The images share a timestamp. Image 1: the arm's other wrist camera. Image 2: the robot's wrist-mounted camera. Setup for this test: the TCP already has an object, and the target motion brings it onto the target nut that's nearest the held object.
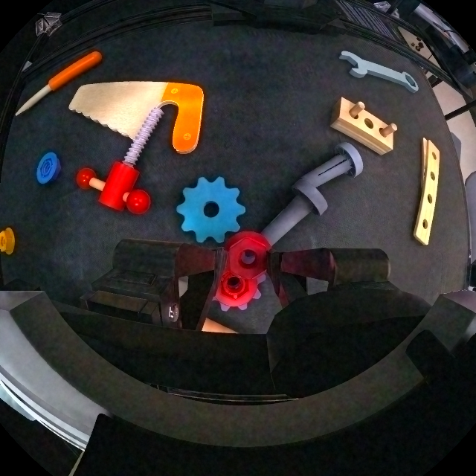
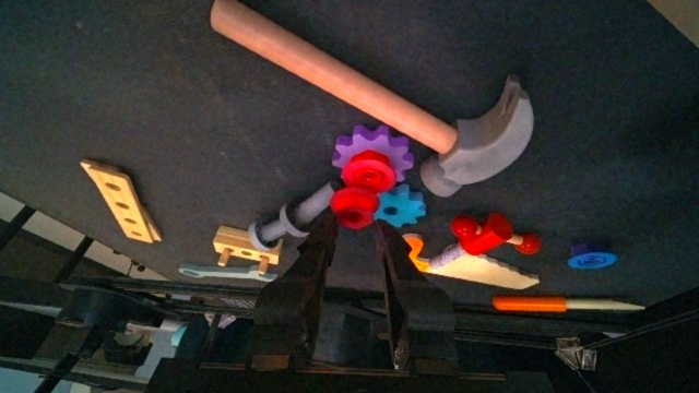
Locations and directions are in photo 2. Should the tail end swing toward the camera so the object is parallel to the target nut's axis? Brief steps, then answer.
If it were straight, the object would be seen about 57° from end-on
It's seen about 51° from end-on
Its tail end leans 57 - 51 = 6° toward the camera, so its leading end points away from the camera
Final answer: no
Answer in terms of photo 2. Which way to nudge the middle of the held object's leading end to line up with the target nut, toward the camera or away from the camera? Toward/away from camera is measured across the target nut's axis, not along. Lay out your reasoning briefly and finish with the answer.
Photo 2: leading end at x=354, y=202, target nut at x=369, y=179
Photo 1: leading end at x=247, y=255, target nut at x=234, y=284
Let g be the gap along the axis, d the offset away from photo 2's camera, and s the offset to the right in photo 2
s ≈ -7.3 mm
In photo 2 it looks 17.4 mm out along the axis: 0.78 g + 0.62 d + 0.02 s = 17.4
In photo 1 it looks -17.3 mm out along the axis: 0.24 g - 0.92 d - 0.31 s = -17.3
Solving: g = 4.6 mm, d = 22.5 mm
Final answer: toward
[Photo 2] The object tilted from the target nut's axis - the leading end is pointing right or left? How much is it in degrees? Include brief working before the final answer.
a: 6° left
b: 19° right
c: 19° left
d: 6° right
Leading end at x=354, y=202
10 mm back along its center line: x=354, y=214
If it were straight, that would be at x=353, y=215
The difference has a component of 1.5 px right
At about 1.49 px/mm, that's 1.5 / 1.49 = 1.0 mm
Its tail end leans asin(1.0 / 10) = 6° that way, so its leading end points left
Final answer: a
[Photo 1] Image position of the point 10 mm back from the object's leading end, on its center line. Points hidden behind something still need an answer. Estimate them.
x=247, y=258
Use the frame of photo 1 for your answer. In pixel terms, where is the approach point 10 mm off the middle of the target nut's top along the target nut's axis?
x=235, y=288
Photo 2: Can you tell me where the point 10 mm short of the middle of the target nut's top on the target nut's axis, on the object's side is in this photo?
x=367, y=191
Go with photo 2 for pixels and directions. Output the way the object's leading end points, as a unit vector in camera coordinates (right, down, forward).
[0.02, -0.76, 0.65]
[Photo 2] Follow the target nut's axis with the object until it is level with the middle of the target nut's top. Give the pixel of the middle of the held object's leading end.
x=355, y=197
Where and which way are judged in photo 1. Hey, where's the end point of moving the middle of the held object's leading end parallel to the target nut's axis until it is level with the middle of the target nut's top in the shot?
x=247, y=255
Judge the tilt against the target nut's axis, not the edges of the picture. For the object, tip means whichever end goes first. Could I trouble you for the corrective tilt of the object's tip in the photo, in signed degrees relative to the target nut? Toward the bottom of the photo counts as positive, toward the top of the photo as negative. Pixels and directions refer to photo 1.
+5°
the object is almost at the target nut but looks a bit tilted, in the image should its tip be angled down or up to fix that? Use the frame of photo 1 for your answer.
its tip should be angled down.
